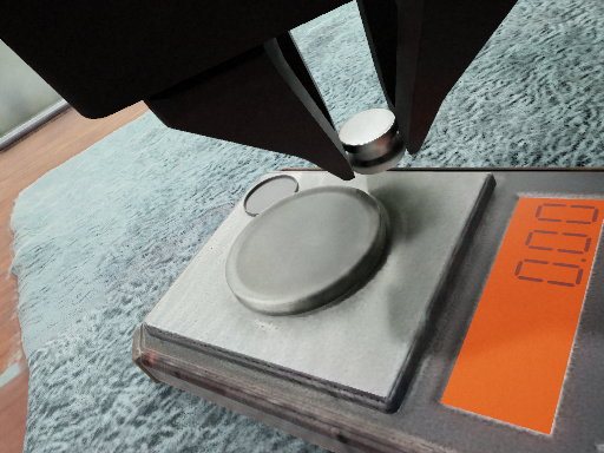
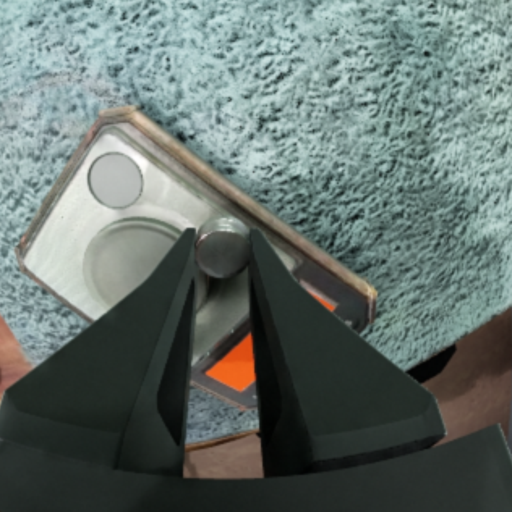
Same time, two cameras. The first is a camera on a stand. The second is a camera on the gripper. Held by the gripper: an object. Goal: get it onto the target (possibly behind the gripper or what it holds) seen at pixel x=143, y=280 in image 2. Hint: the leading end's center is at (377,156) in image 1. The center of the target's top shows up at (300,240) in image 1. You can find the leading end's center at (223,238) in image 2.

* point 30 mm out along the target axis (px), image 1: (250,151)
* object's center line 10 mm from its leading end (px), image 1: (366,128)
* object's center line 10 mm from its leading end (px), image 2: (222,253)
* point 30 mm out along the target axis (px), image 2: (121,330)
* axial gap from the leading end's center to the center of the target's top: 3.6 mm
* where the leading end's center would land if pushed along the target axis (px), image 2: (223,234)
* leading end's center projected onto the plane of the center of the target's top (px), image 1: (381,166)

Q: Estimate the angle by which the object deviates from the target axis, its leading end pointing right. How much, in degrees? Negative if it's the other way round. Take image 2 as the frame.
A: -1

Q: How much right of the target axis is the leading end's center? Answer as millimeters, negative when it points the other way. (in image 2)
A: 21.8

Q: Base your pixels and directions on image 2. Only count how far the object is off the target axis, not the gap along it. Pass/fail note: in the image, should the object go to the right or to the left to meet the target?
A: To the left

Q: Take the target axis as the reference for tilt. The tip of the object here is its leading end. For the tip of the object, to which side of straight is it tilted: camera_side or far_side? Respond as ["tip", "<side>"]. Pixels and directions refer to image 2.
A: ["tip", "camera_side"]

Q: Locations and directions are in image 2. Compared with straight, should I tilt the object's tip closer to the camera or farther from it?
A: Farther from the camera.

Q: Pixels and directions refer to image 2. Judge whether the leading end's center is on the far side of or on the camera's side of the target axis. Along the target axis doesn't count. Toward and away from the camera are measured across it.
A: camera's side

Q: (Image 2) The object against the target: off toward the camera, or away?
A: toward the camera

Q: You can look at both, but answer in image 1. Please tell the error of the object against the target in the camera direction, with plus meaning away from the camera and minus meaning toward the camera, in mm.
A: +16.3 mm

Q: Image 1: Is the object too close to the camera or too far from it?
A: Too far
